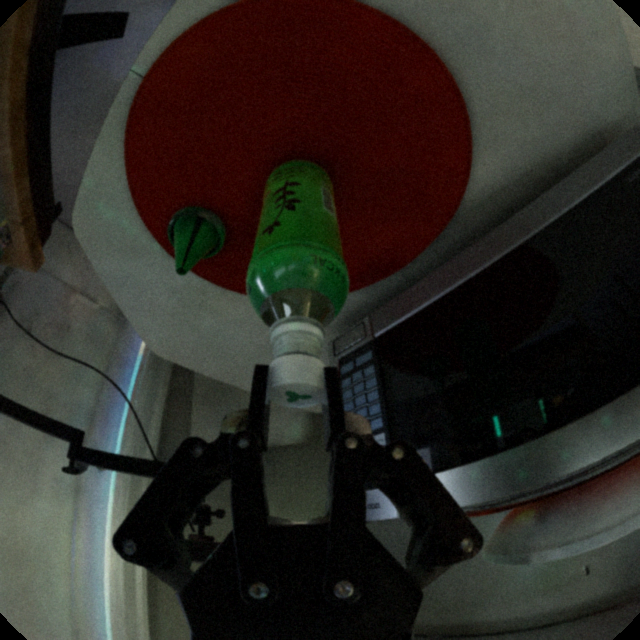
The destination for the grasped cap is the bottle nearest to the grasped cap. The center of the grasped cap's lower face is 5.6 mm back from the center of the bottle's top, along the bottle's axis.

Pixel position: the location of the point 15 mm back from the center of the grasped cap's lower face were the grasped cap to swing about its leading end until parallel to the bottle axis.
(297, 395)

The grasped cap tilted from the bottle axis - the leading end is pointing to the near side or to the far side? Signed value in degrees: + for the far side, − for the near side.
+2

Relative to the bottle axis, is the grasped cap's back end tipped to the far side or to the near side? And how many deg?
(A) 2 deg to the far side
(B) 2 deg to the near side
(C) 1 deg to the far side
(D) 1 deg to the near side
B

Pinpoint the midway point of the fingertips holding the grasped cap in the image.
(297, 378)

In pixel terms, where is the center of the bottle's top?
(297, 362)

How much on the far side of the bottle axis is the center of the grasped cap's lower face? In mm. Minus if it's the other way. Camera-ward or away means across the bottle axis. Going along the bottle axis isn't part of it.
-3.2

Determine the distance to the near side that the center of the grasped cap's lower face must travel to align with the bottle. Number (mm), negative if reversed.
-3.2

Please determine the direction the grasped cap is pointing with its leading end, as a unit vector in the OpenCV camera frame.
[-0.04, -0.77, 0.64]

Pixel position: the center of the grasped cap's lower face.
(297, 369)

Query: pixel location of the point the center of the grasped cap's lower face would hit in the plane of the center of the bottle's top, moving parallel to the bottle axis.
(297, 359)
